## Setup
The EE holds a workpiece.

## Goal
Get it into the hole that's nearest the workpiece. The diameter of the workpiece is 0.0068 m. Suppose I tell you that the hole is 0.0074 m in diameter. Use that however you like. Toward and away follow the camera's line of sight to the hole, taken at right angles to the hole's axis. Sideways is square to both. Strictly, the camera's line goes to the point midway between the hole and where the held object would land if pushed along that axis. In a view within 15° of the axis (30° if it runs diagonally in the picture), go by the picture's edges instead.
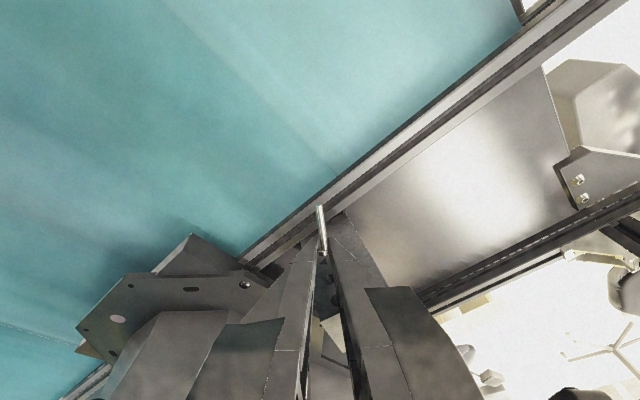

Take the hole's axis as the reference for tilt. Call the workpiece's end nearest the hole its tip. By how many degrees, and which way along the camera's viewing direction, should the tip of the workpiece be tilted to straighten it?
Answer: 15° away from the camera
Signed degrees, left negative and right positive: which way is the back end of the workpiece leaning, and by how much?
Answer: +19°
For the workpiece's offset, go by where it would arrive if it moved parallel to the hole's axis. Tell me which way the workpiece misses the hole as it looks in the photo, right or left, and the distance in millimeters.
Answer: Right, 4.3 millimeters
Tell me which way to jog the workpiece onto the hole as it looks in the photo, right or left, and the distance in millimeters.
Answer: Left, 4.3 millimeters
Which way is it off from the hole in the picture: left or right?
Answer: Right
